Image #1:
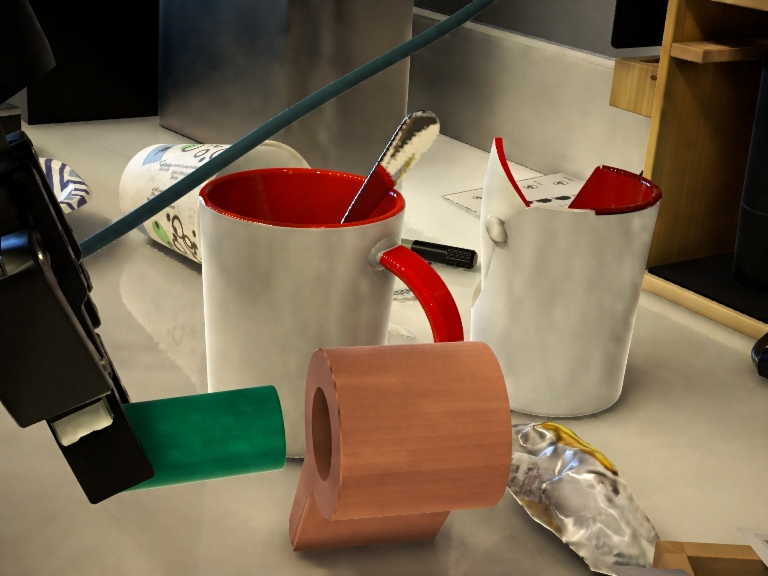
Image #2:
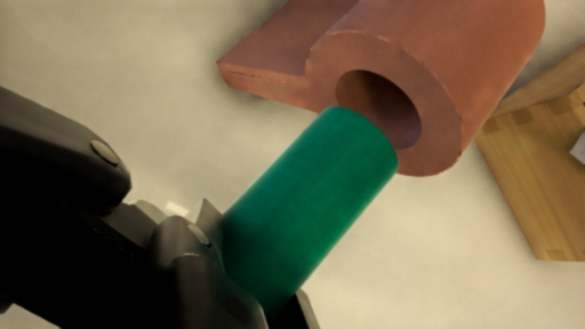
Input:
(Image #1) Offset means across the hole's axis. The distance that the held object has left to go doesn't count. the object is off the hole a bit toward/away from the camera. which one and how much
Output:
toward, 2.9 mm

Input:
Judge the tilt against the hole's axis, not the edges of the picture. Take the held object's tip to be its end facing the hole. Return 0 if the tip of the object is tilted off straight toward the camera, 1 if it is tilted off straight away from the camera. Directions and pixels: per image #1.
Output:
0

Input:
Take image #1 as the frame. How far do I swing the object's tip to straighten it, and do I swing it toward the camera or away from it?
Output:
2°, away from the camera

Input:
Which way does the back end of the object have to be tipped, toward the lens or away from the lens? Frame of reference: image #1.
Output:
Toward the lens

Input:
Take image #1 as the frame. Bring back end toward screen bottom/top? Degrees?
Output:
Toward screen top, 4°

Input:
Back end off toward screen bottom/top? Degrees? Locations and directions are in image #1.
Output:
Toward screen bottom, 4°

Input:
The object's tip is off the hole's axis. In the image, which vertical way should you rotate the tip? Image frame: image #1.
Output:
Down

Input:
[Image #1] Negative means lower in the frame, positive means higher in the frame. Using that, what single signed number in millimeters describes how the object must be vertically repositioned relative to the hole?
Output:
-3.3 mm

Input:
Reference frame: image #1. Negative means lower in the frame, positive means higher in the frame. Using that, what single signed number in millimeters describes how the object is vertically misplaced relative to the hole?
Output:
+3.3 mm

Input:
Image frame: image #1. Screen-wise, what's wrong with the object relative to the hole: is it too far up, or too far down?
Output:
It's too far up on the screen.
